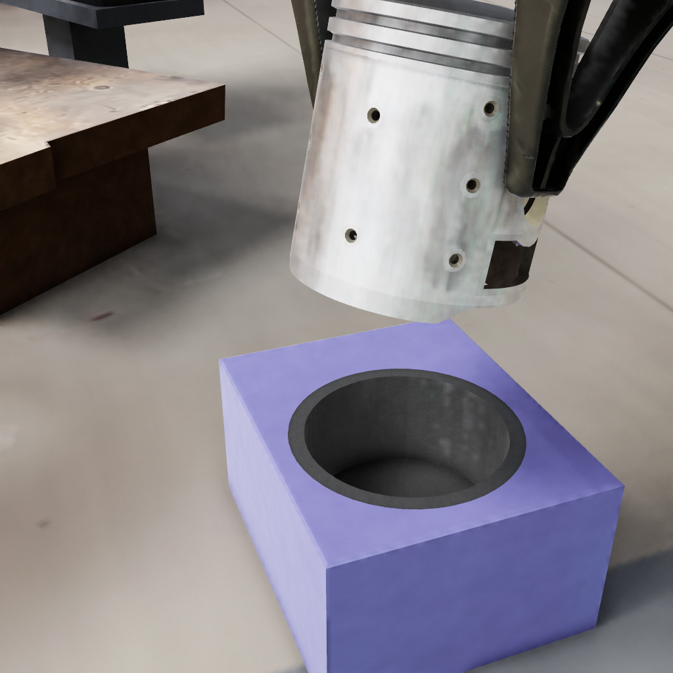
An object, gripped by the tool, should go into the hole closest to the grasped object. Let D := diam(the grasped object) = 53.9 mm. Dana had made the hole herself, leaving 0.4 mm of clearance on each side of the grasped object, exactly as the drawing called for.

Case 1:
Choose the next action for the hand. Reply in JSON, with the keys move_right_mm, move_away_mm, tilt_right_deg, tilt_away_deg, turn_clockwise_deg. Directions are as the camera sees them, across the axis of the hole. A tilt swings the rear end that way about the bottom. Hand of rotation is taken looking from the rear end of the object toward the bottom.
{"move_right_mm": 2.1, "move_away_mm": 9.8, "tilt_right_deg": -9, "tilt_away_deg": -10, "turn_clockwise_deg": 0}
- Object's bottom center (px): (403, 283)
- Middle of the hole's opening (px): (406, 430)
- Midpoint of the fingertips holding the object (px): (427, 162)
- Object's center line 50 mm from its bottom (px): (451, 59)
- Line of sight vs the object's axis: 74°
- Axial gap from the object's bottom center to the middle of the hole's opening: 48.7 mm
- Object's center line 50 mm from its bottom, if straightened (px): (412, 60)
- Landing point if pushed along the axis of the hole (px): (396, 452)
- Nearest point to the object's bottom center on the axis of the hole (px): (413, 265)
